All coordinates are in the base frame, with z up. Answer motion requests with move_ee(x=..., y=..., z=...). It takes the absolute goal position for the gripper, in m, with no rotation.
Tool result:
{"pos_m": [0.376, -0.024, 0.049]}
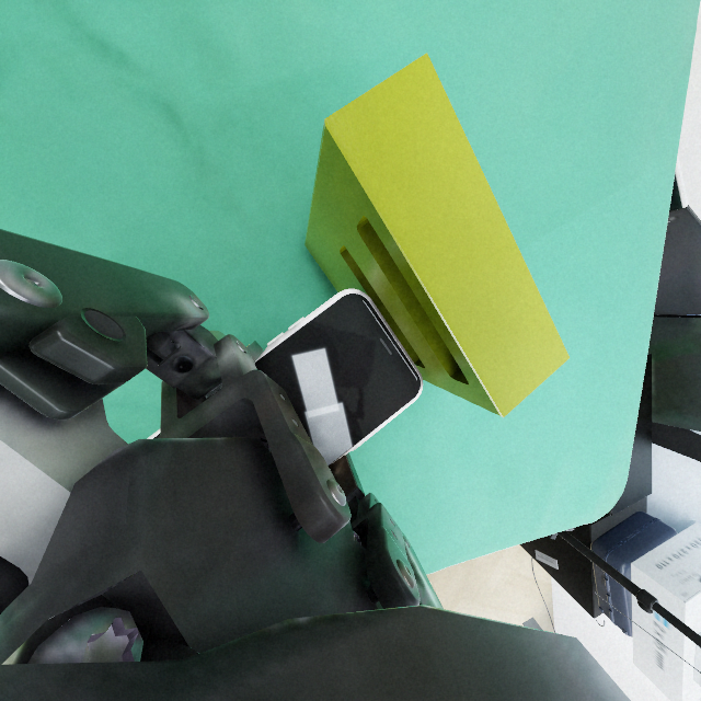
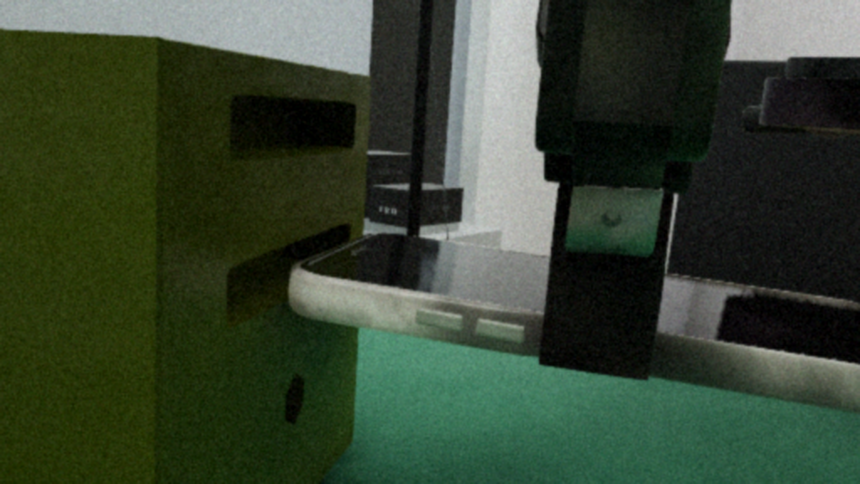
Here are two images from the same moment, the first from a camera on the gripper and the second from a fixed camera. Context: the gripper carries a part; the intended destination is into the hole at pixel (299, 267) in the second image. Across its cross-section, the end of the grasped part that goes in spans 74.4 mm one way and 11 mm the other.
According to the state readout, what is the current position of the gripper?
[0.376, -0.024, 0.049]
